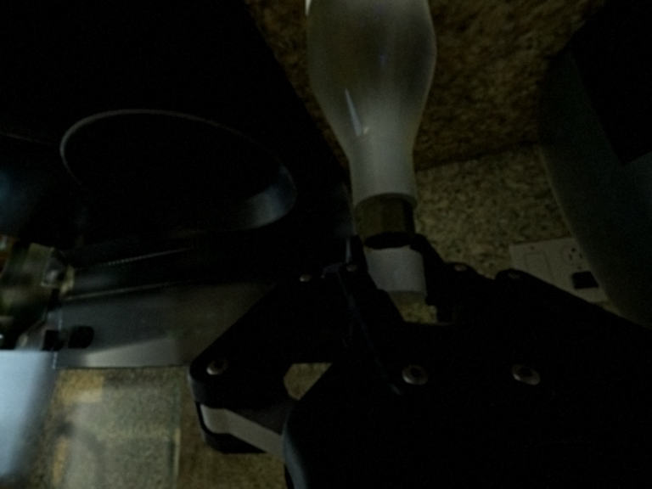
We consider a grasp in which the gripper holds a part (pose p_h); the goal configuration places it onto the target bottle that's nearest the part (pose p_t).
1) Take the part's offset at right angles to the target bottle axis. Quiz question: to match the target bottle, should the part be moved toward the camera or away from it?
Toward it

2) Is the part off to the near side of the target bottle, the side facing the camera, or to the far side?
far

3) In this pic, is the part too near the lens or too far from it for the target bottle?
Too far

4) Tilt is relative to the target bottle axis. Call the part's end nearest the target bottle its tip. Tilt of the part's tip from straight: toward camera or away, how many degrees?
Away, 4°
